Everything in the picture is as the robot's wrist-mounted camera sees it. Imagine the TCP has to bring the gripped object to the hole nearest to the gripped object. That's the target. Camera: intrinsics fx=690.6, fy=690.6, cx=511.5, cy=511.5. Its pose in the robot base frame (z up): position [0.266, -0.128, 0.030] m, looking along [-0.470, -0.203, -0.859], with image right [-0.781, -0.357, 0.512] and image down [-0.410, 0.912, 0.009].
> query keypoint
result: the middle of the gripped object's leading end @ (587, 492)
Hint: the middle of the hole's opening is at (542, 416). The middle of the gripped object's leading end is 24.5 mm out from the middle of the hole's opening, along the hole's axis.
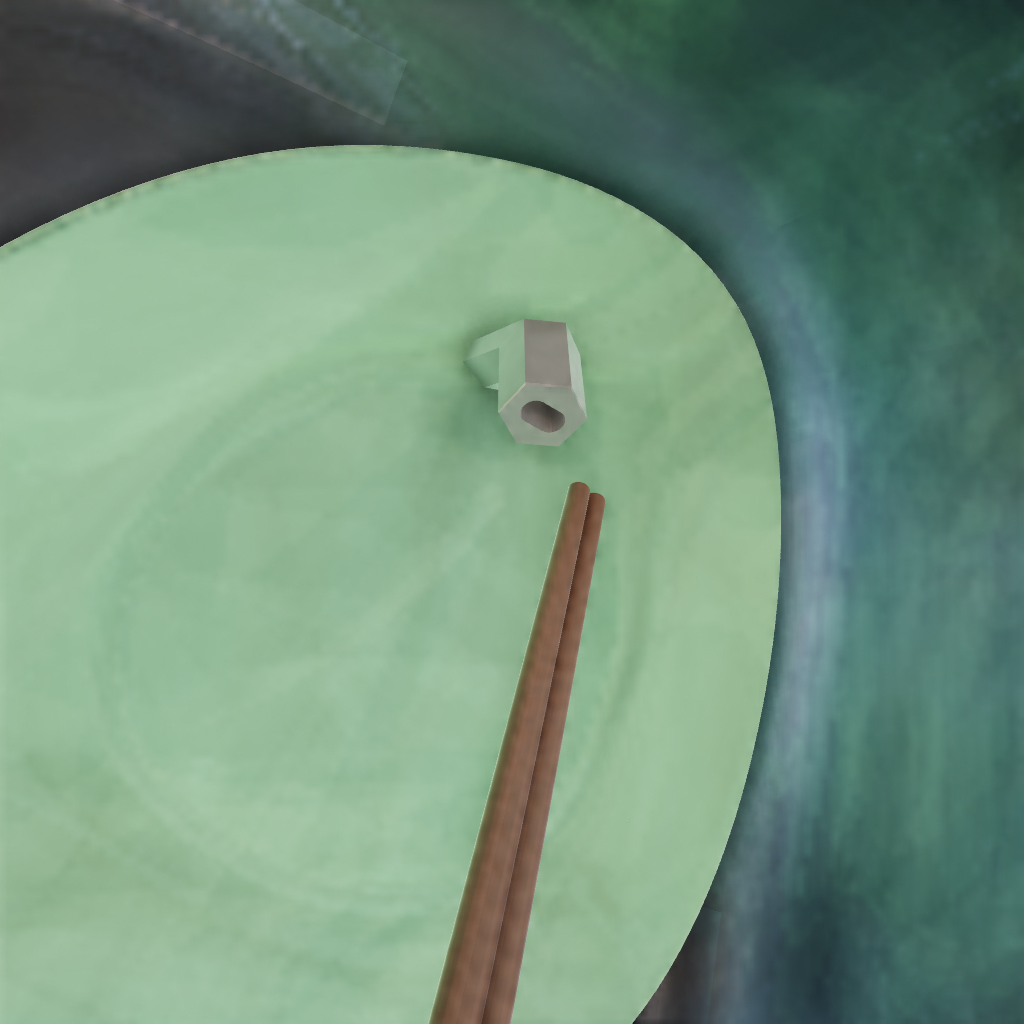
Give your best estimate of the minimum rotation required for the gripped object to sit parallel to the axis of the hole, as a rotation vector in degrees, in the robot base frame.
[11, -5, 7]
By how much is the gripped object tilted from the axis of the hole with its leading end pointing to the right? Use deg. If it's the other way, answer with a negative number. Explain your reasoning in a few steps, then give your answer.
Leading end at (587, 492)
50 mm back along its center line: (528, 760)
If it were straight, that would be at (614, 763)
The difference has a component of 86.0 px to the left
At about 7.28 px/mm, that's 86.0 / 7.28 = 11.8 mm
Its rear end leans asin(11.8 / 50) = 14° that way, so its leading end points to the right
Final answer: 14
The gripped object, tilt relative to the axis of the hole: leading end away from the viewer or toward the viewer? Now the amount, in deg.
2° toward
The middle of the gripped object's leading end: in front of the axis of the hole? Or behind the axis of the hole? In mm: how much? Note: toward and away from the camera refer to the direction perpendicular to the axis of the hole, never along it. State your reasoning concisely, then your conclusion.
Leading end at (587, 492), hole at (542, 416)
Gap along the axis ≈ 24.5 mm
Pushed straight in, it lands at (579, 405)
Its miss has a component of 8.3 px toward the viewer
Scale that way ≈ 3.67 px/mm
Offset = 8.3 / 3.67 = 2.3 mm
Final answer: 2.3 mm in front
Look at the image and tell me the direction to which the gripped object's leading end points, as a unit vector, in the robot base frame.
[-0.15, -0.90, -0.40]
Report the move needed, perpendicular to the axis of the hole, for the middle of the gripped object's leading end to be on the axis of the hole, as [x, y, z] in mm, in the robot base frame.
[3.8, 4.0, -5.7]
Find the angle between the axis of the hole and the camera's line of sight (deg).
41
